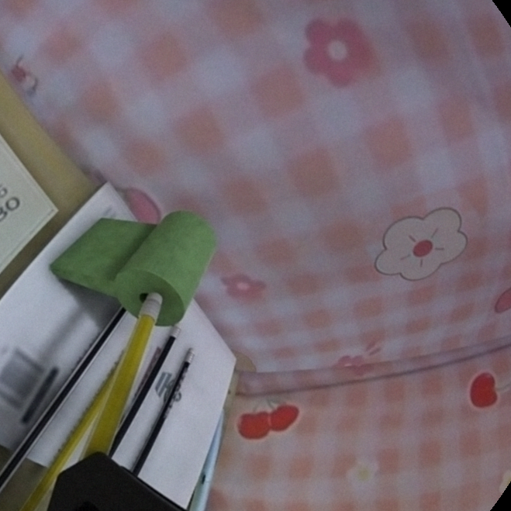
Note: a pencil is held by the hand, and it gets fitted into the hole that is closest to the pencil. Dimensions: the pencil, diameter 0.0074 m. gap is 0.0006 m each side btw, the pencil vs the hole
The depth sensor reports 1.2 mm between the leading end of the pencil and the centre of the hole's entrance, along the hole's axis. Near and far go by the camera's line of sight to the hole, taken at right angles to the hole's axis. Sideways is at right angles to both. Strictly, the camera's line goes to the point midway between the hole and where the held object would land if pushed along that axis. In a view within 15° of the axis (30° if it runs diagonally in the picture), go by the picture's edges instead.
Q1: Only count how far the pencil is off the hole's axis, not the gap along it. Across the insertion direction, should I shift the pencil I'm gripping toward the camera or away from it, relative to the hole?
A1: I should shift it away from the camera.
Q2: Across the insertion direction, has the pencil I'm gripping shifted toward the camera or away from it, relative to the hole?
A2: It has shifted toward the camera.
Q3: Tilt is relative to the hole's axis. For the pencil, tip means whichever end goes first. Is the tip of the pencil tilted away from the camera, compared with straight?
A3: Yes
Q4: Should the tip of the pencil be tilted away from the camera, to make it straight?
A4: No
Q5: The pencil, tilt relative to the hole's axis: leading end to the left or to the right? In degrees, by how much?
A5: Left, 7°
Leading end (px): [155, 297]
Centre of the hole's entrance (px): [147, 300]
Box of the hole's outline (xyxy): [139, 292, 156, 307]
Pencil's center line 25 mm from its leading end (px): [139, 339]
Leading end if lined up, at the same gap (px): [146, 301]
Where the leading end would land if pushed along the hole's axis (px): [156, 295]
